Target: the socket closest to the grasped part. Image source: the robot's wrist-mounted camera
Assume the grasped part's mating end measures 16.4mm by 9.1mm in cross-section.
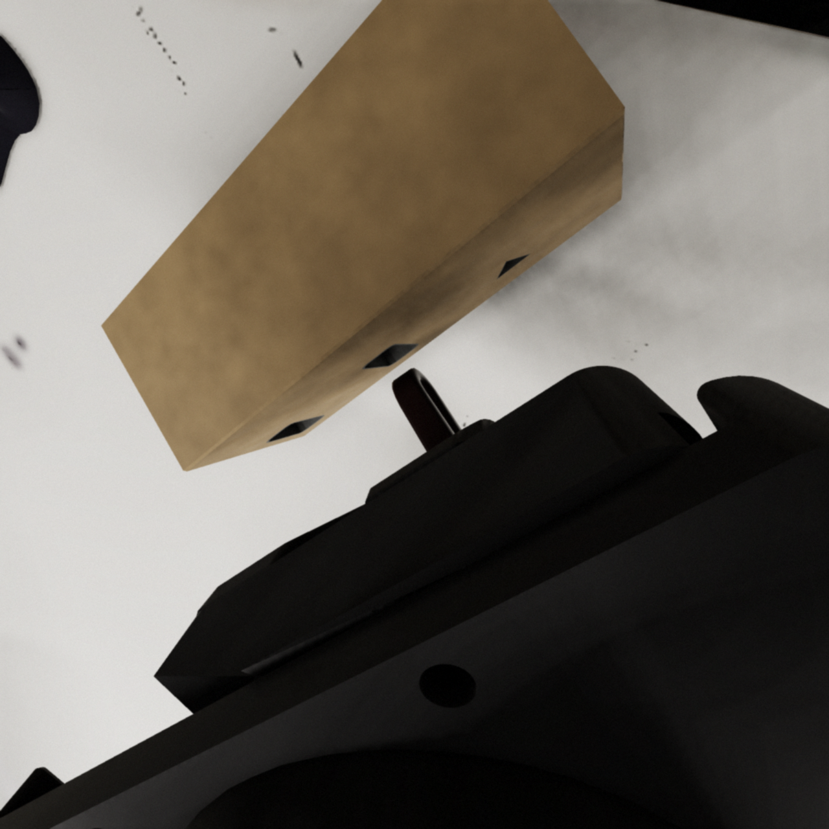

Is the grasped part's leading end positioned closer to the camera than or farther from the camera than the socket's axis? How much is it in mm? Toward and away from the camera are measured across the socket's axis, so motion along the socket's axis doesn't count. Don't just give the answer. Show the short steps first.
Leading end at [403, 373], socket at [391, 356]
Gap along the axis ≈ 6.5 mm
Pushed straight in, it lands at [391, 354]
Its miss has a component of 1.5 px closer to the camera
Scale that way ≈ 0.77 px/mm
Offset = 1.5 / 0.77 = 1.9 mm
So: 1.9 mm closer
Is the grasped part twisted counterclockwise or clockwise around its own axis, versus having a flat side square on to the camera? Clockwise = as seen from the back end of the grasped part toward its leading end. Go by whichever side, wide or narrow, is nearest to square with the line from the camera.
Counterclockwise
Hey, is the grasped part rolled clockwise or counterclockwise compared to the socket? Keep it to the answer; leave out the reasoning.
Clockwise
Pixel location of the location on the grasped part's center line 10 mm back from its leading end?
[422, 403]
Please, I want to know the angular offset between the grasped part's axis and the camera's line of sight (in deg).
79
